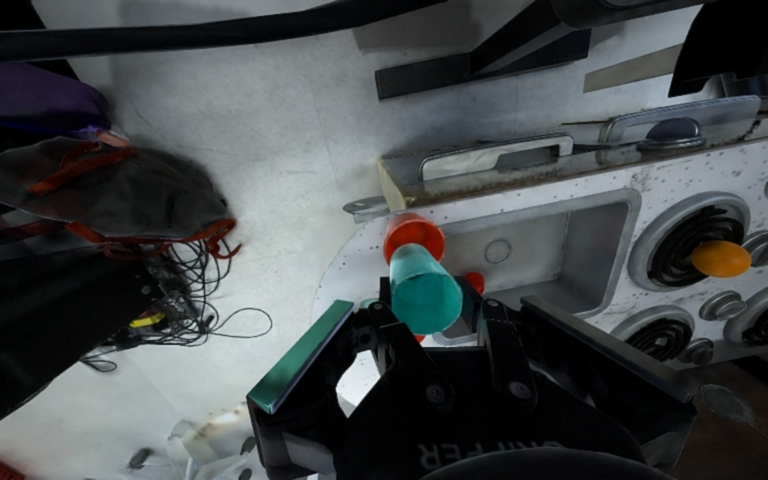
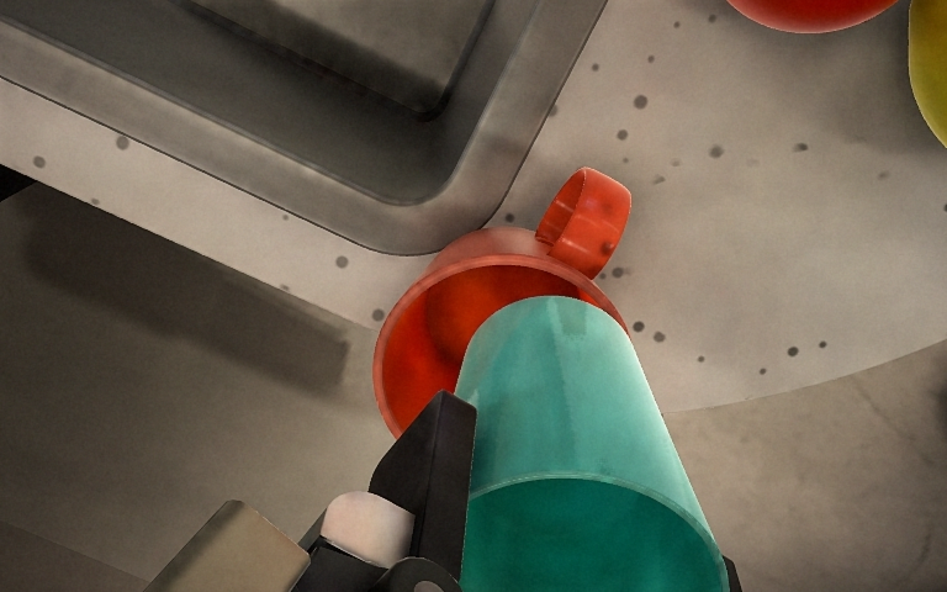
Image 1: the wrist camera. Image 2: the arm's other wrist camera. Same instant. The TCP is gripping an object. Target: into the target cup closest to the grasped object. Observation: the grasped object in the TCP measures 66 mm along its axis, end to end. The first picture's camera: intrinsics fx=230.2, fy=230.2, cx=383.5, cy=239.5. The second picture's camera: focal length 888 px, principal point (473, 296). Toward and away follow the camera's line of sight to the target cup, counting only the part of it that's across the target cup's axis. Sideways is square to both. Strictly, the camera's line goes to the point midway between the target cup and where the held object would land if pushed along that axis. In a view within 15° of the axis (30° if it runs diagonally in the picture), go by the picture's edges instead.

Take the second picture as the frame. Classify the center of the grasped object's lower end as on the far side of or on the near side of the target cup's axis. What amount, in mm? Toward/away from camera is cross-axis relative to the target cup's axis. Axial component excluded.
4.4 mm to the near side

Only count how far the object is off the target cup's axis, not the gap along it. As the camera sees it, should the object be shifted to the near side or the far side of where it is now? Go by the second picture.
the far side

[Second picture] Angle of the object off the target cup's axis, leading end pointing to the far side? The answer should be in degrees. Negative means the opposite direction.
-5

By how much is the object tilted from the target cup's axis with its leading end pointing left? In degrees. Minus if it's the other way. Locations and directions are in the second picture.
-1

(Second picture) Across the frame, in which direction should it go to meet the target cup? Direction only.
left
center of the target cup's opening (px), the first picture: (415, 249)
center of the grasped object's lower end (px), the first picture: (410, 261)
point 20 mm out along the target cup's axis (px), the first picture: (420, 260)
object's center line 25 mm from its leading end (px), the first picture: (415, 274)
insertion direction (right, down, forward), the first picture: [-0.09, -0.41, 0.91]
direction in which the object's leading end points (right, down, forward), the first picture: [-0.05, -0.33, 0.94]
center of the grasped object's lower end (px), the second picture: (549, 370)
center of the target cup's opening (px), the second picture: (503, 379)
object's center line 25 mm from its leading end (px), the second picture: (553, 440)
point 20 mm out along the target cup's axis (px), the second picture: (503, 425)
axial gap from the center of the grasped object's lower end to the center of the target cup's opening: 5.1 mm
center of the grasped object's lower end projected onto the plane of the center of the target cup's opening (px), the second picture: (548, 359)
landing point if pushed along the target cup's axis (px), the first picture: (409, 259)

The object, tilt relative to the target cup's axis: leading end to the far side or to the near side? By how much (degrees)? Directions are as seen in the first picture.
5 degrees to the far side

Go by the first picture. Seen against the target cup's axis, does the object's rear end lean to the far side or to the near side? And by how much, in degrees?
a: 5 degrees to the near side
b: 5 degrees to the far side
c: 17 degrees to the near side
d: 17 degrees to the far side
a
